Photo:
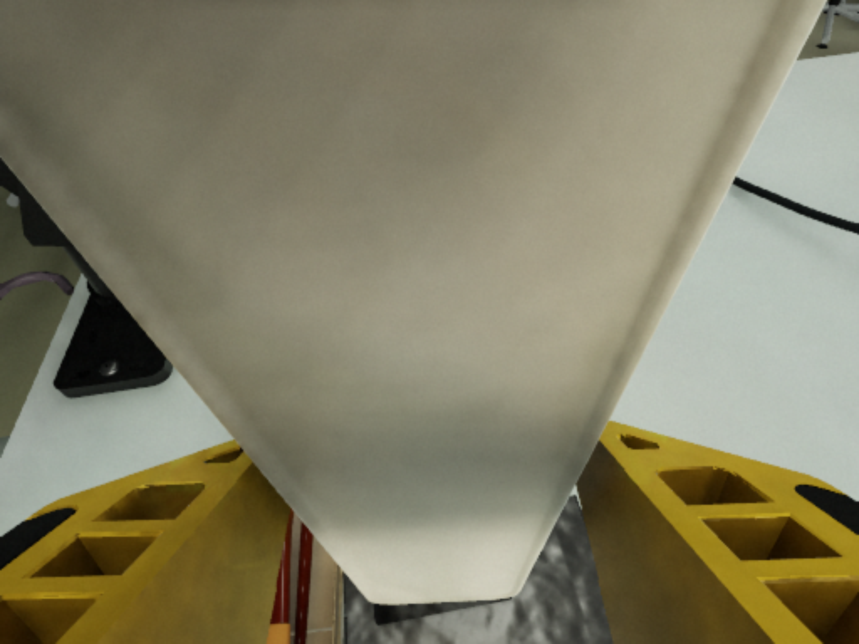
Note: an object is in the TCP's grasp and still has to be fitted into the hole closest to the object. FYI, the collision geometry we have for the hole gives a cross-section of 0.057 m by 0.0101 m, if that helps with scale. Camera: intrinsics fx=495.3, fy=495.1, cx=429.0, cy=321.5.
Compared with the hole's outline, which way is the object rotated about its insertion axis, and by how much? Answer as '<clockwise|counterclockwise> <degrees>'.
clockwise 7

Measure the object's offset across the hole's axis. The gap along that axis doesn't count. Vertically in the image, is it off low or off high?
Low

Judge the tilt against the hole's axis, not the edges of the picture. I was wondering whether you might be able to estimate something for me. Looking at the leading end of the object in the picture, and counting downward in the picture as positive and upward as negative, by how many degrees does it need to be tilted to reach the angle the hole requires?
+4°
